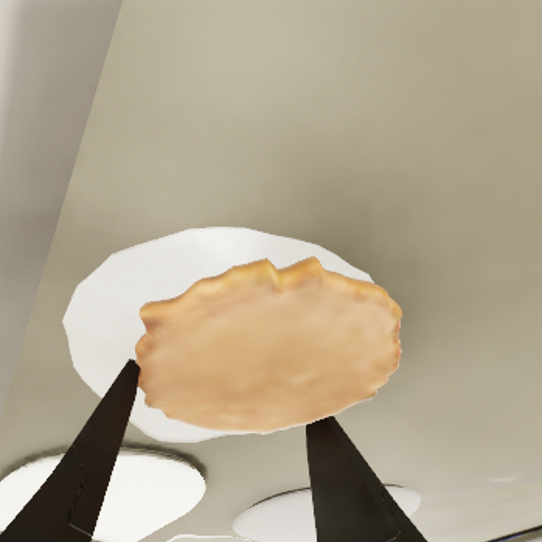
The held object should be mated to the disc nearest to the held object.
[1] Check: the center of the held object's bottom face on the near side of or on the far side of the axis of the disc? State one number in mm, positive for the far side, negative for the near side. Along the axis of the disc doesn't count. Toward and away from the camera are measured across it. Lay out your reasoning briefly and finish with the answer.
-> Leading end at (268, 359), disc at (234, 365)
Gap along the axis ≈ 15.7 mm
Pushed straight on, it lands at (262, 327)
Its miss has a component of 34.1 px to the near side
Scale that way ≈ 1.58 px/mm
Offset = 34.1 / 1.58 = 21.6 mm
So: -21.6

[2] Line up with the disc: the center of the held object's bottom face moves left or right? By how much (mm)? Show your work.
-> Leading end at (268, 359), disc at (234, 365)
Gap along the axis ≈ 15.7 mm
Pushed straight on, it lands at (262, 327)
Its miss has a component of 32.9 px right
Scale that way ≈ 2.4 px/mm
Offset = 32.9 / 2.4 = 13.7 mm
So: Left, 13.7 mm

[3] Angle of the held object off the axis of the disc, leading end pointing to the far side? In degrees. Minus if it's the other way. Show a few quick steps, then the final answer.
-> If it were straight, the held object would be seen about 52° from end-on
It's seen about 57° from end-on
Its back end leans 57 - 52 = 5° to the far side, so its leading end points to the near side
So: -5

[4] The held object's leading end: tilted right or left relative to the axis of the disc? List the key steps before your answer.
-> Leading end at (268, 359)
10 mm back along its center line: (271, 384)
If it were straight, that would be at (272, 383)
The difference has a component of 1.1 px left
At about 2.99 px/mm, that's 1.1 / 2.99 = 0.4 mm
Its back end leans asin(0.4 / 10) = 2° that way, so its leading end points right
So: Right
